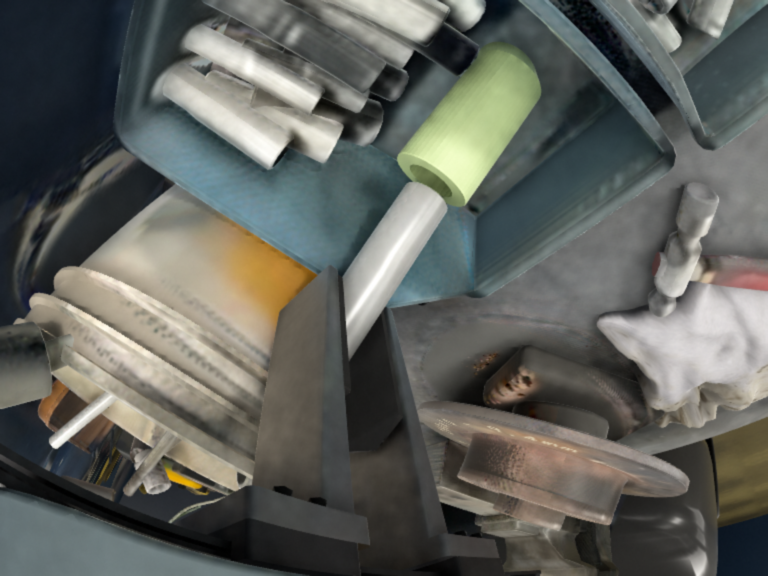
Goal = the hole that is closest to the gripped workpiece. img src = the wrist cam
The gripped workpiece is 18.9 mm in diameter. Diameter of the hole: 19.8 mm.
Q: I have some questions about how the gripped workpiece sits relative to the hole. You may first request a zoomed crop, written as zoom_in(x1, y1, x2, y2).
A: zoom_in(290, 70, 530, 310)
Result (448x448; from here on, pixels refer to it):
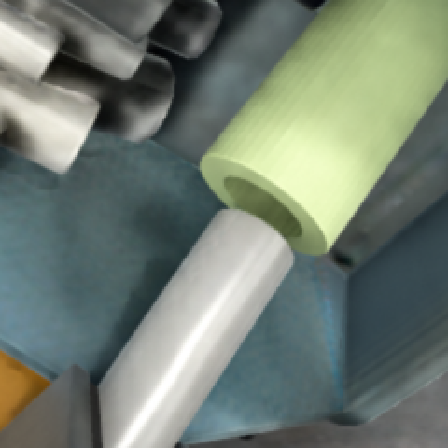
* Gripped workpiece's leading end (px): x=256, y=235
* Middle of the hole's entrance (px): x=262, y=207
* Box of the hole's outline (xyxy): [223, 176, 302, 237]
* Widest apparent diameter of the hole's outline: 96 px
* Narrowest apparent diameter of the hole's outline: 29 px
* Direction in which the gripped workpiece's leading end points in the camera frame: [0.54, -0.83, 0.13]
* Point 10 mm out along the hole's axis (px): x=235, y=244
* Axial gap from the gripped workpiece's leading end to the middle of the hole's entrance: 5.3 mm
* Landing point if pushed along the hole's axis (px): x=270, y=216
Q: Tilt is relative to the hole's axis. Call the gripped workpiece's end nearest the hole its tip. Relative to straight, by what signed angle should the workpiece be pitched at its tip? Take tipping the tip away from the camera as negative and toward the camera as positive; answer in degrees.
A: +6.2°
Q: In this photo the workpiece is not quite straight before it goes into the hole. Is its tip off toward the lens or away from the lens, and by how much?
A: Away from the lens, 6.2°
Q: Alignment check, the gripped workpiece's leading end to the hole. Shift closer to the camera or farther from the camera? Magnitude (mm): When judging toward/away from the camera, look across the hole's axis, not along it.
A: Closer, 1.5 mm
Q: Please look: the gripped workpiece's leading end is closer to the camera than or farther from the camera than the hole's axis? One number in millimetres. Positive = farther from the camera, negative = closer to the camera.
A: 1.5
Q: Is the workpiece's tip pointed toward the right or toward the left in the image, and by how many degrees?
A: Toward the left, 2.1°
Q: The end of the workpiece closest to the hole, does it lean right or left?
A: It leans left.
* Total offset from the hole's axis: 2.9 mm
